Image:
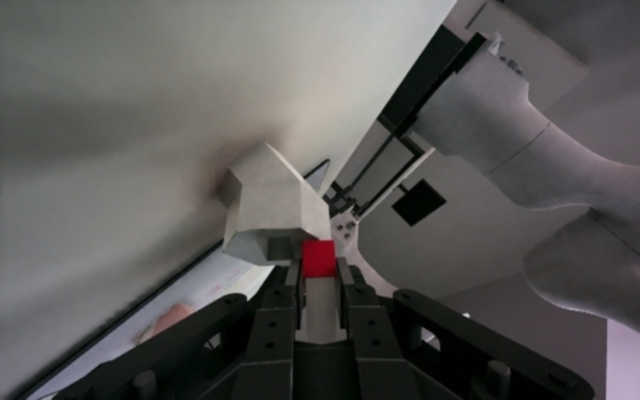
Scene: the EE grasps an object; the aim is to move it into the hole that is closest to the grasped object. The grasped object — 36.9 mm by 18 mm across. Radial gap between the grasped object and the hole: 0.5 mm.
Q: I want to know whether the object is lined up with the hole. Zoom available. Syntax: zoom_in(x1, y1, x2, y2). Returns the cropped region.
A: zoom_in(220, 180, 440, 400)
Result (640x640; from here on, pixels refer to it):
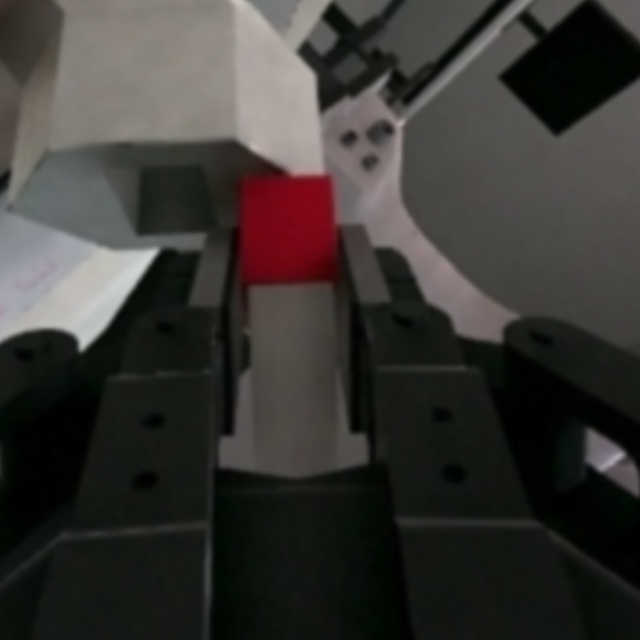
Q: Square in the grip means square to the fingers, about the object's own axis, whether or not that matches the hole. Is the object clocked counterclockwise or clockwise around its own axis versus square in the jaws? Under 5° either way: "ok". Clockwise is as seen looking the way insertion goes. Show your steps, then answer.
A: Across its leading end, its midline runs from [241, 210] to [325, 208]
Square in the fingers, that would run from [241, 211] to [325, 207]
So it's rolled about 1° clockwise
So: ok
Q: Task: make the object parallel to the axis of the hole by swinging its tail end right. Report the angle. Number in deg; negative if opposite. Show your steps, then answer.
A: Leading end at [283, 209]
30 mm back along its center line: [289, 358]
If it were straight, that would be at [292, 357]
The difference has a component of 2.3 px left
At about 5.19 px/mm, that's 2.3 / 5.19 = 0.4 mm
Its tail end leans asin(0.4 / 30) = 1° that way, so its leading end points right
So: 1
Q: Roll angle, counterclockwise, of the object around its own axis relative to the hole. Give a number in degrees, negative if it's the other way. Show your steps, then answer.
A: Across its leading end, its midline runs from [241, 210] to [325, 208]
Matched to the hole, that would run from [241, 211] to [325, 207]
So it's rolled about 2° clockwise
So: -2
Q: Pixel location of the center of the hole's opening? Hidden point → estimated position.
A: [166, 203]
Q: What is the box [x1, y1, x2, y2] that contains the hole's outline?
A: [101, 163, 219, 236]
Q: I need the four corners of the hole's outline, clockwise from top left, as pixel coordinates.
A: [101, 169], [202, 163], [219, 231], [136, 236]
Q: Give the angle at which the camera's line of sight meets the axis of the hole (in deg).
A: 69
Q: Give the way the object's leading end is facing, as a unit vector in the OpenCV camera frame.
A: [-0.04, -0.85, 0.53]
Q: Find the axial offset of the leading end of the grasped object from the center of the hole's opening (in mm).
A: 1.4
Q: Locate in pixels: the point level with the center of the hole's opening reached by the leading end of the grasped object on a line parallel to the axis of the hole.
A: [283, 203]
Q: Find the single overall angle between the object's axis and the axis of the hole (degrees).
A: 1
